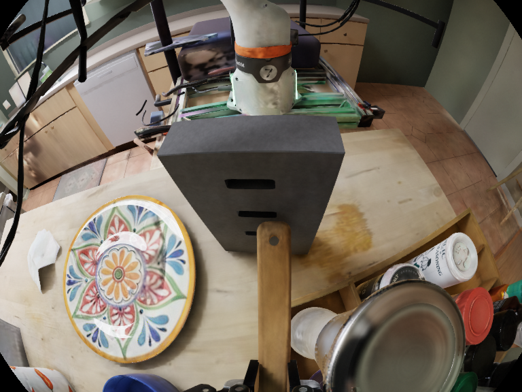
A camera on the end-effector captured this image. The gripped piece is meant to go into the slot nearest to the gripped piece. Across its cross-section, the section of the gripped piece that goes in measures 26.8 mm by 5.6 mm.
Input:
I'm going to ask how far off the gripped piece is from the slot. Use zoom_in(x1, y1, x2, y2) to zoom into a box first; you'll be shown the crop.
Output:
zoom_in(200, 200, 360, 360)
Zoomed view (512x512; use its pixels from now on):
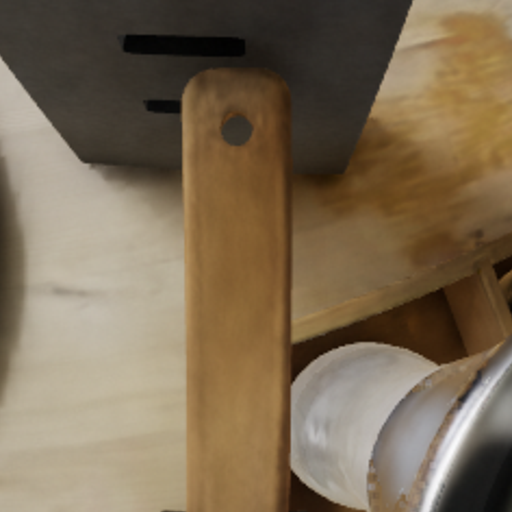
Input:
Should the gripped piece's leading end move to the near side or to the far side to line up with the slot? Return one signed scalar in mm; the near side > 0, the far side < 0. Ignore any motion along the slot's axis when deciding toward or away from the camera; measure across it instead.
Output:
-1.2
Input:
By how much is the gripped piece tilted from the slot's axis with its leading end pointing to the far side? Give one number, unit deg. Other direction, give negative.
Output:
-7.6
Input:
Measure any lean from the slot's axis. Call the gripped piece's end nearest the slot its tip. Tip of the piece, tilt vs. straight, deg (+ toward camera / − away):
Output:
7.6°
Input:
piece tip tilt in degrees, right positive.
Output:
-3.7
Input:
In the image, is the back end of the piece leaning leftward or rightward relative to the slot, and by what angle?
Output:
Rightward, 3.7°
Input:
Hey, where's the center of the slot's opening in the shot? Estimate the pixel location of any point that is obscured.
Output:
(181, 46)
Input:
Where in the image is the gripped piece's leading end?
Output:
(236, 71)
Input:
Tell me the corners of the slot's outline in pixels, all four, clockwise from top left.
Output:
(115, 33), (244, 37), (245, 57), (123, 53)
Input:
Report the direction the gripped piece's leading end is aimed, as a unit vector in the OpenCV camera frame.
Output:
[0.01, -0.91, 0.41]
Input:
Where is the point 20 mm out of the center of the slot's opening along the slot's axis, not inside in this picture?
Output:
(174, 119)
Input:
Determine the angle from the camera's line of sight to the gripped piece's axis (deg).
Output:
73.0°
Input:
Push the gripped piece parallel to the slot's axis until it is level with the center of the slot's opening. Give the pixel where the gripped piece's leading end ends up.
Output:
(237, 48)
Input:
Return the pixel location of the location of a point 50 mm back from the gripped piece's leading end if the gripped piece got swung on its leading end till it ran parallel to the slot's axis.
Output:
(224, 272)
